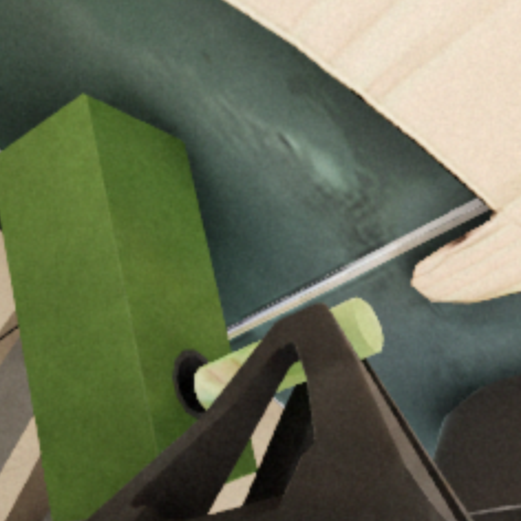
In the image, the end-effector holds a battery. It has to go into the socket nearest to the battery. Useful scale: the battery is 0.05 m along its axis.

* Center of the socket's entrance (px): (196, 384)
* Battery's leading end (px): (208, 392)
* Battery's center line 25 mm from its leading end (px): (283, 360)
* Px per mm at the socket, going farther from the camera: 2.1
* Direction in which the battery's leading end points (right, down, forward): [-0.80, 0.37, 0.48]
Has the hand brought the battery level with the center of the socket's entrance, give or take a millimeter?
No
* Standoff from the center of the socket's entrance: 7.3 mm
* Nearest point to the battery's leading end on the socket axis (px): (216, 378)
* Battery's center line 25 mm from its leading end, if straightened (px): (285, 370)
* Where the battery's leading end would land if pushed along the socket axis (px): (187, 397)
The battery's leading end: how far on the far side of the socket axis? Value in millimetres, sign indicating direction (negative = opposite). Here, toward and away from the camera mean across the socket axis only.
-5.7
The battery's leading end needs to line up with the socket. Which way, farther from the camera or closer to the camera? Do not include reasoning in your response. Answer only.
Farther
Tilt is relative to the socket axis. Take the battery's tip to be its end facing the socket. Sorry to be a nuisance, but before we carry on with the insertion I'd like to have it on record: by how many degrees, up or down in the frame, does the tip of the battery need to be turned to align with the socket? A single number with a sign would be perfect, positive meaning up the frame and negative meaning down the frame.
+6°
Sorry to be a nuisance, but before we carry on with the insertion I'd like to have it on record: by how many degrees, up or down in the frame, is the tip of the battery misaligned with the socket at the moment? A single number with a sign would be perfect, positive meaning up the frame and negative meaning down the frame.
-6°
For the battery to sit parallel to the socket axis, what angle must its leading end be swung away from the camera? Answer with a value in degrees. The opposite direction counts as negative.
1
